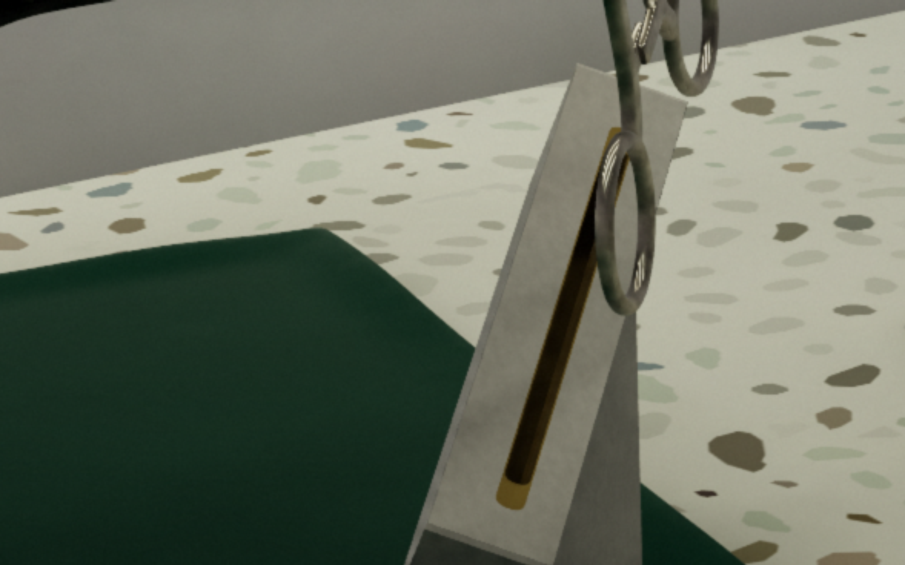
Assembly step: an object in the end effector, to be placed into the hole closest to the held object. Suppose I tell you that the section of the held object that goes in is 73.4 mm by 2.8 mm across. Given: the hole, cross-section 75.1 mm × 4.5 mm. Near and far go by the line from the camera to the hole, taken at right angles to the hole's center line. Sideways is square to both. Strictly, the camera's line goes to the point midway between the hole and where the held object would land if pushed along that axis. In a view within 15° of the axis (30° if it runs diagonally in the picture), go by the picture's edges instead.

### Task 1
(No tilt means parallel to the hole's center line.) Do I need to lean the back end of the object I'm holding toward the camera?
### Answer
Yes.

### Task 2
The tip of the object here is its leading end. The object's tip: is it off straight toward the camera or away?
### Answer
Toward, by 2°.

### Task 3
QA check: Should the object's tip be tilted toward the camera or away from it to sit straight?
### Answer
The tip should be tilted 2° away from the camera.

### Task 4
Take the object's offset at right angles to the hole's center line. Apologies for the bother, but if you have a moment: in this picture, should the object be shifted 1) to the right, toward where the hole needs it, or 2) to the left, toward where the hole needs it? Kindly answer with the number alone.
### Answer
2

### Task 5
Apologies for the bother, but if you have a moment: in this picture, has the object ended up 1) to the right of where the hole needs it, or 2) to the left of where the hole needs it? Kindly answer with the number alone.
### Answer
1

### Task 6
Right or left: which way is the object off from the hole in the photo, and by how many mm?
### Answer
Right, 7 mm

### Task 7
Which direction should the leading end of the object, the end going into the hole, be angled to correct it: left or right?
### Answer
left
